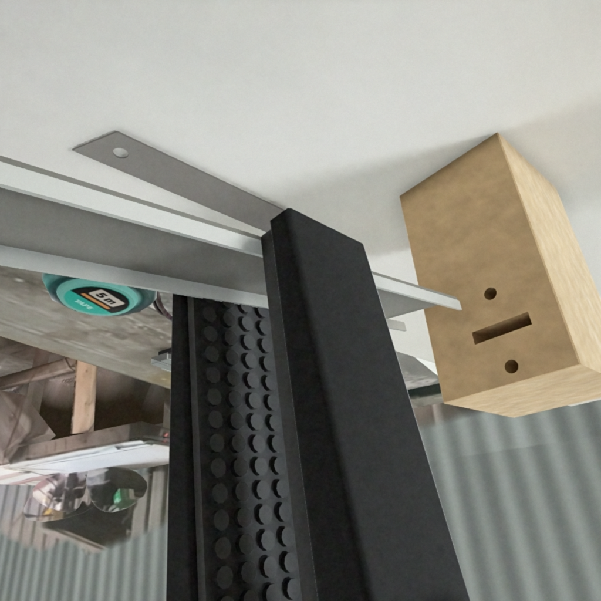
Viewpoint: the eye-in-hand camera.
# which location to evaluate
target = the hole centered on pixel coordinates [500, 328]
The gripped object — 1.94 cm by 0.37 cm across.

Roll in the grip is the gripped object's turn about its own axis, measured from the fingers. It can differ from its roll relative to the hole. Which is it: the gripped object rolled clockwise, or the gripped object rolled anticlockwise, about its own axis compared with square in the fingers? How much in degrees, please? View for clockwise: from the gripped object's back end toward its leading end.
Clockwise, 1 degree
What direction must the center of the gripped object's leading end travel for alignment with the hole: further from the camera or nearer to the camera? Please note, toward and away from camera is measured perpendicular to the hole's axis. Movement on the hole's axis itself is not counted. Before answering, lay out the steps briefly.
Leading end at [430, 315], hole at [500, 328]
Gap along the axis ≈ 31.9 mm
Pushed straight in, it lands at [484, 336]
Its miss has a component of 11.6 px further from the camera
Scale that way ≈ 2.76 px/mm
Offset = 11.6 / 2.76 = 4.2 mm
So: Nearer
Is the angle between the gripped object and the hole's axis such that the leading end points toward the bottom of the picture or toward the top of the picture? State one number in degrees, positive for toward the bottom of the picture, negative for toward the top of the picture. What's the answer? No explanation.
-4
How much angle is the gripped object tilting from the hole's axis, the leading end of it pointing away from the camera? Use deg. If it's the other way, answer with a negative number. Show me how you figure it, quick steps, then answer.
If it were straight, the gripped object would be seen about 37° from end-on
It's seen about 28° from end-on
Its back end leans 37 - 28 = 9° nearer to the camera, so its leading end points further from the camera
So: 9
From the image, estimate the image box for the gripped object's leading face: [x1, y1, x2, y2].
[403, 299, 460, 331]
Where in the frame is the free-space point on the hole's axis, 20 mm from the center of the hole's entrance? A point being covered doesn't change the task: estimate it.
[469, 315]
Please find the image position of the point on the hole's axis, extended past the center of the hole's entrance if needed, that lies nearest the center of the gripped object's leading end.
[447, 305]
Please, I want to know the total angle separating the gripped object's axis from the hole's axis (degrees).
10 degrees
